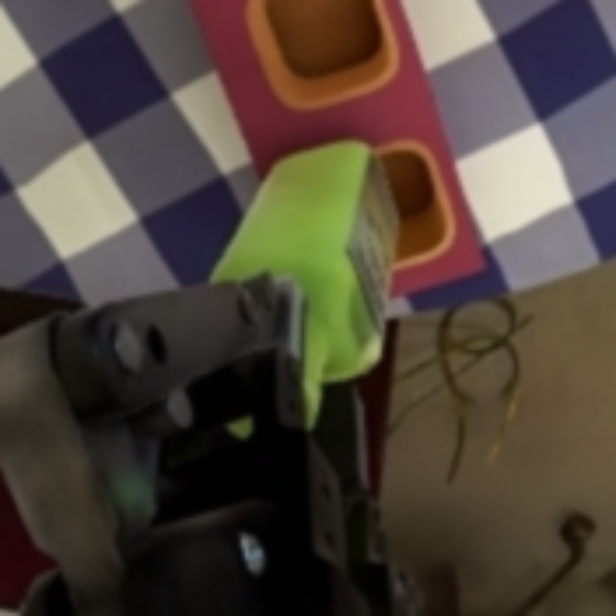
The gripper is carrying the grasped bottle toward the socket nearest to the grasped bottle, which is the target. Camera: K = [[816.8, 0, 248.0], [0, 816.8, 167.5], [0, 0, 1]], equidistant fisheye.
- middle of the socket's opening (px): [385, 210]
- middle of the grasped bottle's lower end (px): [335, 199]
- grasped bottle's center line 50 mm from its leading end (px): [311, 270]
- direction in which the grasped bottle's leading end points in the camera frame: [0.23, -0.37, 0.90]
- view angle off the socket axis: 21 deg
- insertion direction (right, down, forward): [0.09, -0.31, 0.95]
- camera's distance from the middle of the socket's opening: 29.3 cm

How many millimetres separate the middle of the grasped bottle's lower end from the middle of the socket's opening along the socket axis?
Hard to tell from this far: about 0 to 18 mm. A closer look would settle it.
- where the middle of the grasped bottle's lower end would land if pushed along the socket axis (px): [335, 188]
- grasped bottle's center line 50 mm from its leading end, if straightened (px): [336, 259]

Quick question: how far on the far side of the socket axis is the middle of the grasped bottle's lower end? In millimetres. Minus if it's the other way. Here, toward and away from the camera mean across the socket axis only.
-10.5

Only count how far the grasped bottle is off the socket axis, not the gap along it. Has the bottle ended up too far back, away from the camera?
No

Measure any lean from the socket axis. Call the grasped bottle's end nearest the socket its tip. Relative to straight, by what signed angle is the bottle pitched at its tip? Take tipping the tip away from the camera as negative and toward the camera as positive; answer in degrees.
+3°

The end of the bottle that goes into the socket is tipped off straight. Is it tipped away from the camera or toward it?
toward

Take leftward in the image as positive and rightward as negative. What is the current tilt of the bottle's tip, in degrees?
-8°

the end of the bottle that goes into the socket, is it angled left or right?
right

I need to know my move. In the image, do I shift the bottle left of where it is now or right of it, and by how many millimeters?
Right of it, 17.1 mm

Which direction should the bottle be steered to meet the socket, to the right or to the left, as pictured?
It should be steered to the right.
